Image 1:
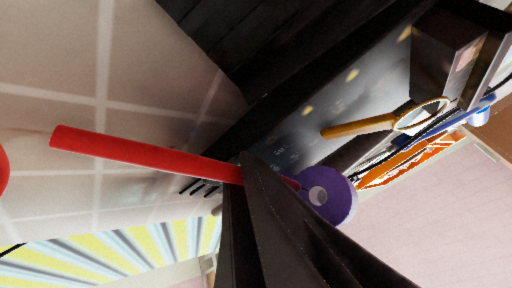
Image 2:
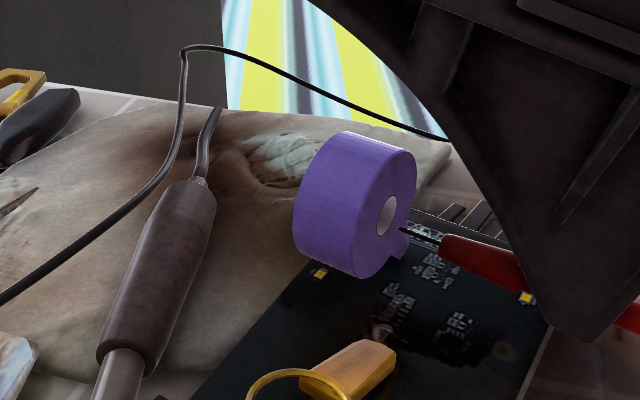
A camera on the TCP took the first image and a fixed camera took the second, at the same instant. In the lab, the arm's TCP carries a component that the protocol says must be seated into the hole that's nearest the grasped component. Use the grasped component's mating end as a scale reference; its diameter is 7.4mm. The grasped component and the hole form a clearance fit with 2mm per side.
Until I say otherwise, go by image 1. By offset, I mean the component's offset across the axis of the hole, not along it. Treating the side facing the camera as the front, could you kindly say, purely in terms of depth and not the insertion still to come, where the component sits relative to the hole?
Behind it
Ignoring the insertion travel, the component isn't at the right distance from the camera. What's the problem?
It's too far from the camera.
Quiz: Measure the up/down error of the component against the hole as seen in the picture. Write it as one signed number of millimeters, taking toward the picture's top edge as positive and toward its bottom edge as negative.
+2.0 mm
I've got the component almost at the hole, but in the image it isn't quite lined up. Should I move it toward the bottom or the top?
bottom
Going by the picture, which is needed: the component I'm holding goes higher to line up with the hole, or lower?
lower
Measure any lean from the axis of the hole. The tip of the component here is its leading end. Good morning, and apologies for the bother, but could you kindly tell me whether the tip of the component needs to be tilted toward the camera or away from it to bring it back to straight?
Away
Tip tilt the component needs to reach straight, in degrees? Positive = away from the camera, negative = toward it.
+9°
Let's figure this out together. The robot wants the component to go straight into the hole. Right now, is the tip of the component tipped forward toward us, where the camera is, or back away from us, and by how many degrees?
Forward toward us, 9 degrees.
